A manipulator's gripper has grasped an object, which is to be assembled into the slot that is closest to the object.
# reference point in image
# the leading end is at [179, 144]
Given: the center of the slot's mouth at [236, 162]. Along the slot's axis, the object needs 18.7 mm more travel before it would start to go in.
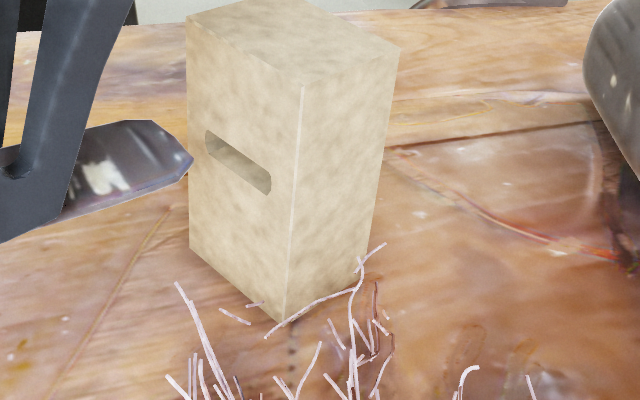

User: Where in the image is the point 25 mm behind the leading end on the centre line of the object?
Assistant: [89, 170]
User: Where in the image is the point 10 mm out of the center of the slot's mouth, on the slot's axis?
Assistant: [207, 175]
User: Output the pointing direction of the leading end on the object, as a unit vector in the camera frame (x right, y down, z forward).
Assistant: [0.70, -0.28, 0.66]
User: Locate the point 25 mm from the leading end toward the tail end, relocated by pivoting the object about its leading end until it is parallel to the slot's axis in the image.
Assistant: [89, 180]
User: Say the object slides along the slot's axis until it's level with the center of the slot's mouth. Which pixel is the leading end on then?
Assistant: [237, 121]
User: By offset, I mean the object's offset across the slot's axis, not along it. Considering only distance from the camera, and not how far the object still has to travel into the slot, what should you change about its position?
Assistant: Move it farther from the camera
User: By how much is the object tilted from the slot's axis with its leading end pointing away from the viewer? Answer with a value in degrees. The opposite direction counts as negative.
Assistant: +4
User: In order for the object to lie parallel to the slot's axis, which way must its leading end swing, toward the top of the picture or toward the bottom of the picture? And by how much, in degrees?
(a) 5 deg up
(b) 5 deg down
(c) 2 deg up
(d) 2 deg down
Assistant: a
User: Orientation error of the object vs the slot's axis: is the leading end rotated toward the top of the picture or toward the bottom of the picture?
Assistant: Down
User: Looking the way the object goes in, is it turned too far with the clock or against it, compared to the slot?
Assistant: With it
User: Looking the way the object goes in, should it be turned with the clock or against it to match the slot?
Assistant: Against it
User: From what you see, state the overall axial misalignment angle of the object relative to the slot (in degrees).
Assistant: 6 deg
